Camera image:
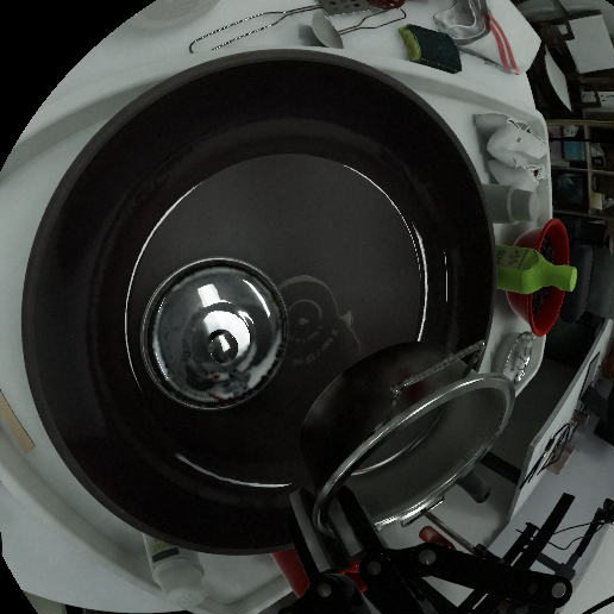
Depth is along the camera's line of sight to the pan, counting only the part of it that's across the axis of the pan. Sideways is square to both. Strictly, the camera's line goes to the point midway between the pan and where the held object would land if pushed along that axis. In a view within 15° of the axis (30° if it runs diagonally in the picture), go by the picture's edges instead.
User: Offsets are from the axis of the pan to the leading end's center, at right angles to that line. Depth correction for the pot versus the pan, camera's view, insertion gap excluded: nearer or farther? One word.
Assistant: nearer
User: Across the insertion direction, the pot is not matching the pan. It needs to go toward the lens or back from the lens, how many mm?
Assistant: Toward the lens, 12.7 mm.
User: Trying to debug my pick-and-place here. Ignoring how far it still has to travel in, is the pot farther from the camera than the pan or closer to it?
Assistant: Farther
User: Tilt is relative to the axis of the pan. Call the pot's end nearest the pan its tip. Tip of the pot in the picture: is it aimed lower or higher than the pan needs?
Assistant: higher
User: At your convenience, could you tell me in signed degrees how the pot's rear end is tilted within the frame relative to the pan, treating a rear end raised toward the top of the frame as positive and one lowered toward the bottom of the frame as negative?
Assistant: -15°
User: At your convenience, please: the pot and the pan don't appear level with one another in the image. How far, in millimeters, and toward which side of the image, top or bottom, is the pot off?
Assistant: Toward the bottom, 18.7 mm
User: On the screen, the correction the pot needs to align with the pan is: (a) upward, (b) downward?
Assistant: (a) upward
